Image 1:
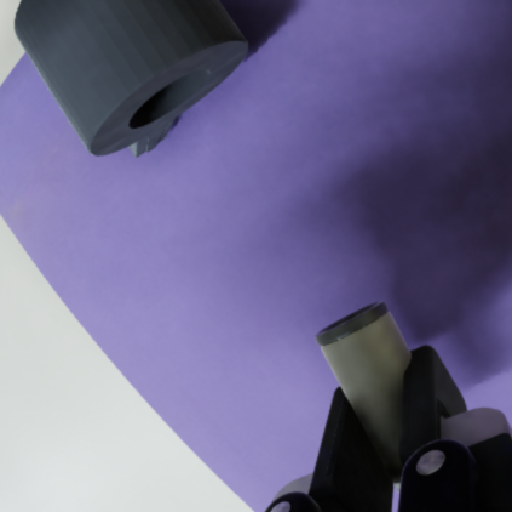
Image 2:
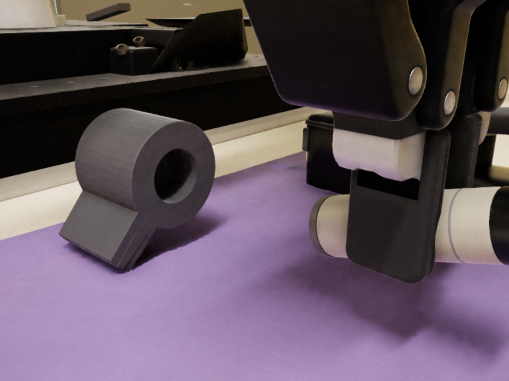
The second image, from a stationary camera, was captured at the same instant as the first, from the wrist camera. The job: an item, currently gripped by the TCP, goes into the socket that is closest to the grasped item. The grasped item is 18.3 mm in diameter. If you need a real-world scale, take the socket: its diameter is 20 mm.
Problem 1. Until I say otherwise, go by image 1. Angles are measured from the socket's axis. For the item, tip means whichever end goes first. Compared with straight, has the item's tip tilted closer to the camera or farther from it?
Farther from the camera.
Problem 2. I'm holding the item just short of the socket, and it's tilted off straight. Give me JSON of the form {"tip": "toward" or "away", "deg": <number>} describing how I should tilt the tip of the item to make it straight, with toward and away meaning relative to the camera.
{"tip": "toward", "deg": 15}
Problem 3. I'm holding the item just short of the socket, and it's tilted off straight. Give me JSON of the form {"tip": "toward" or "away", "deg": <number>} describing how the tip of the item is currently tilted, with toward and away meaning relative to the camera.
{"tip": "away", "deg": 15}
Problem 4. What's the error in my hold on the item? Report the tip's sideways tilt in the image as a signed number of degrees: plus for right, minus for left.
7°
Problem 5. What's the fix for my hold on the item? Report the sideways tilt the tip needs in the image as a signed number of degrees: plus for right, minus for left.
-7°
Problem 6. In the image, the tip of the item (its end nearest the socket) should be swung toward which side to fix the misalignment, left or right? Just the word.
left
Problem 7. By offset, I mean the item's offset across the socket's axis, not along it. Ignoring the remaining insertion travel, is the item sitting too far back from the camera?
Yes.
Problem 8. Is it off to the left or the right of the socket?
right
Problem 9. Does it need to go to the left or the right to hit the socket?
left
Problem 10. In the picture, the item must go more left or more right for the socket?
More left
